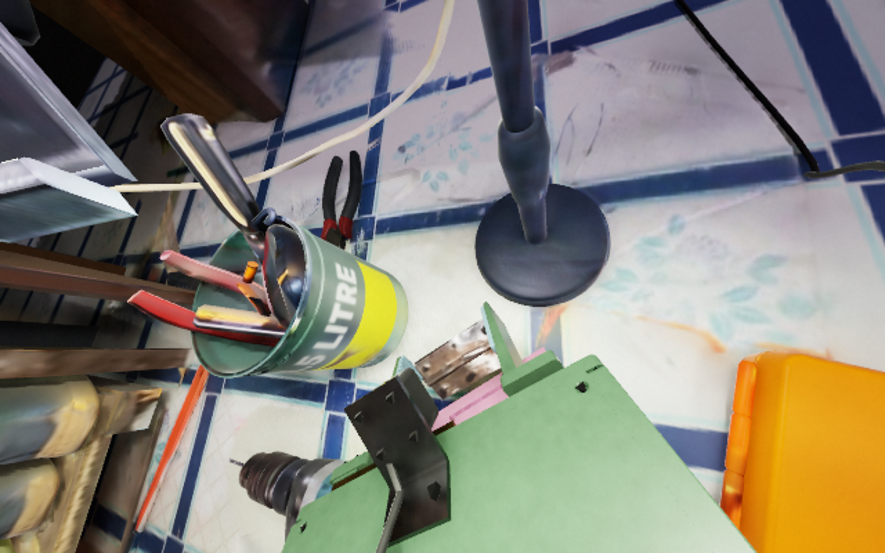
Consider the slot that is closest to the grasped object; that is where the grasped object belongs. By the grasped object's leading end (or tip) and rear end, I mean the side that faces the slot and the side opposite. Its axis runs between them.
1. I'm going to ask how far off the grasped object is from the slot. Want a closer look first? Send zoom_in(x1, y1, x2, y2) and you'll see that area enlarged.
zoom_in(400, 310, 550, 460)
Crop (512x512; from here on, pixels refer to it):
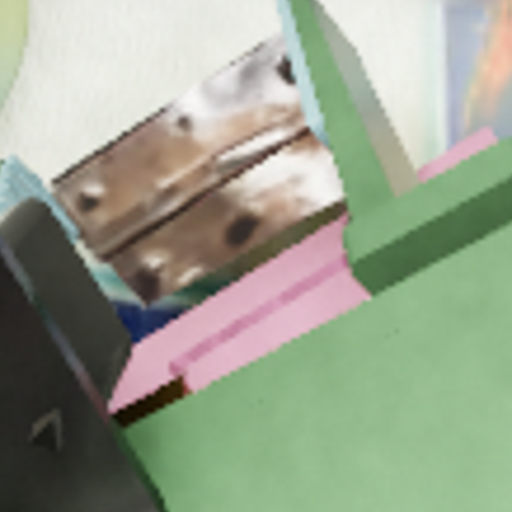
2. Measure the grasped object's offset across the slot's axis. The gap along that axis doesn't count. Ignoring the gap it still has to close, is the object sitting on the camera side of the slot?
No
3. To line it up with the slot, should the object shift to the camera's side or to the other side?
the camera's side
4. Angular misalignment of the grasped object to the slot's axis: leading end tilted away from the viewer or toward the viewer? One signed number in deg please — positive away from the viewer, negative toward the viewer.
-1
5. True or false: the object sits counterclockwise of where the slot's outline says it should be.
False.
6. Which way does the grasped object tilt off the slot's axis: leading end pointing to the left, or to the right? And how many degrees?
1 deg left
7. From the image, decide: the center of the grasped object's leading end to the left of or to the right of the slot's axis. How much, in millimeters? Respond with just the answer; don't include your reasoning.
0 mm
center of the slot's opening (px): (307, 284)
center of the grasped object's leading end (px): (271, 238)
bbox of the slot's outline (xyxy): [170, 197, 453, 369]
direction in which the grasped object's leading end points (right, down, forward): [0.58, 0.81, 0.09]
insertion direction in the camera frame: [0.59, 0.80, 0.12]
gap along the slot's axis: 10 mm
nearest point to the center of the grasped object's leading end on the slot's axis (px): (282, 251)
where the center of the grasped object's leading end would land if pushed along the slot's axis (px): (295, 269)
